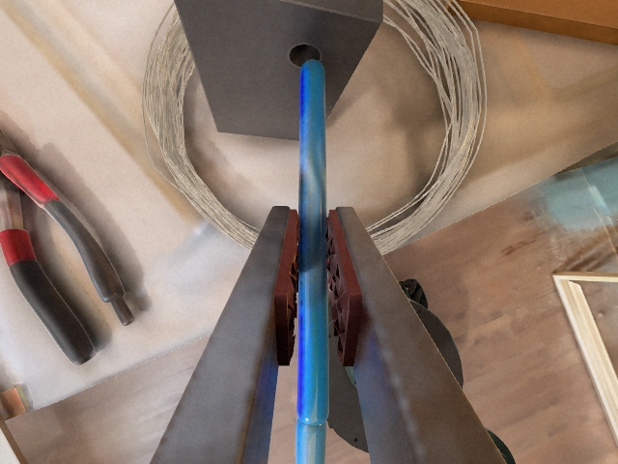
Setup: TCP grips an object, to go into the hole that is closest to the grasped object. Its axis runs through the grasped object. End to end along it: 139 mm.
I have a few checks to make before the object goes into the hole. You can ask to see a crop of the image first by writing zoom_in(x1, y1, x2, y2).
zoom_in(230, 10, 360, 140)
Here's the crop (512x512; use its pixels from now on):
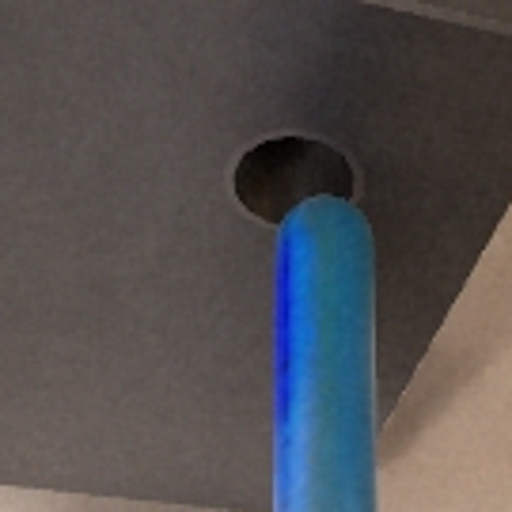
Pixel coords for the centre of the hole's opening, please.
(293, 184)
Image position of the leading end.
(324, 222)
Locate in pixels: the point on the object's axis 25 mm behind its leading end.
(323, 460)
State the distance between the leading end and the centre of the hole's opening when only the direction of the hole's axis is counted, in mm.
3.4 mm
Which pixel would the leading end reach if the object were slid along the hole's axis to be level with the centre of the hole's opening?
(325, 187)
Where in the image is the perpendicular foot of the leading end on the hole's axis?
(293, 219)
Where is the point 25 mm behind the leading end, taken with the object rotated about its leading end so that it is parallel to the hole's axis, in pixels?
(320, 483)
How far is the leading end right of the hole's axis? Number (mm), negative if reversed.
+2.9
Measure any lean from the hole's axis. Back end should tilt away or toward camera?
away
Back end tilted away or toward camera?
toward
